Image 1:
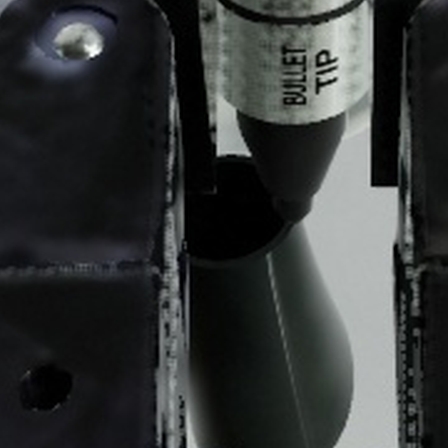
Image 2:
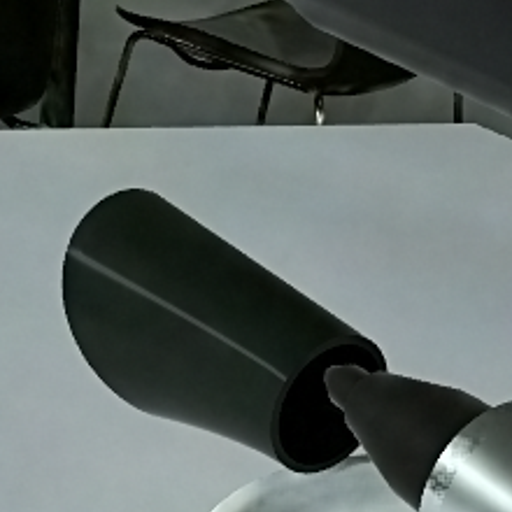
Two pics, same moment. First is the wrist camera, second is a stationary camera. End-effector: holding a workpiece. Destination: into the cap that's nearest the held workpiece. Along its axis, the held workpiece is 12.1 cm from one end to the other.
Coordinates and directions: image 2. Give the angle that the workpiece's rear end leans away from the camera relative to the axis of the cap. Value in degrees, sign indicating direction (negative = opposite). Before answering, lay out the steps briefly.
Leading end at [329, 373]
20 mm back along its center line: [466, 467]
If it were straight, that would be at [482, 470]
The difference has a component of 14.4 px towards the camera
At about 6.82 px/mm, that's 14.4 / 6.82 = 2.1 mm
Its rear end leans asin(2.1 / 20) = 6° that way, so its leading end points away from the camera
Answer: -6
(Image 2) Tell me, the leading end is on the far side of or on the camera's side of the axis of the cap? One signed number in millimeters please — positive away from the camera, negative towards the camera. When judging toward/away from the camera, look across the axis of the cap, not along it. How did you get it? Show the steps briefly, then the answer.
Image 2: leading end at [329, 373], cap at [330, 405]
Image 1: leading end at [293, 220], cap at [224, 210]
Let g be the gap along the axis, d the offset away from image 2's camera, and s the offset downward in image 2
s ≈ -2.5 mm
In image 2 it looks -1.8 mm out along the axis: 0.76 g + 0.65 d + 0.01 s = -1.8
In image 1 it looks 6.5 mm across the axis (right is positive): -0.74 d + 0.67 s = 6.5
Solving: g = 7.1 mm, d = -11.0 mm
Answer: -11.0
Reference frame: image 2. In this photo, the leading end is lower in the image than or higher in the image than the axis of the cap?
higher
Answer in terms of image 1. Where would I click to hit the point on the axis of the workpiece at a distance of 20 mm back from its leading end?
[292, 86]
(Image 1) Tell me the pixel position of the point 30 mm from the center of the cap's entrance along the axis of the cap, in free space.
[180, 4]
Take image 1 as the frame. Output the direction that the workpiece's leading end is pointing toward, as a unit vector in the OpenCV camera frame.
[-0.04, 0.58, 0.81]
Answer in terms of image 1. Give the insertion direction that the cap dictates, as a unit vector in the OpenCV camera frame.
[0.06, 0.61, 0.79]
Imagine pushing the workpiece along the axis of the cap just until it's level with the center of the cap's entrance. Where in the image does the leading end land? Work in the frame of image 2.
[282, 343]
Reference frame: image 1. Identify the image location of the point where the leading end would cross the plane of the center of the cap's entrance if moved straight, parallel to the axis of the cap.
[301, 264]
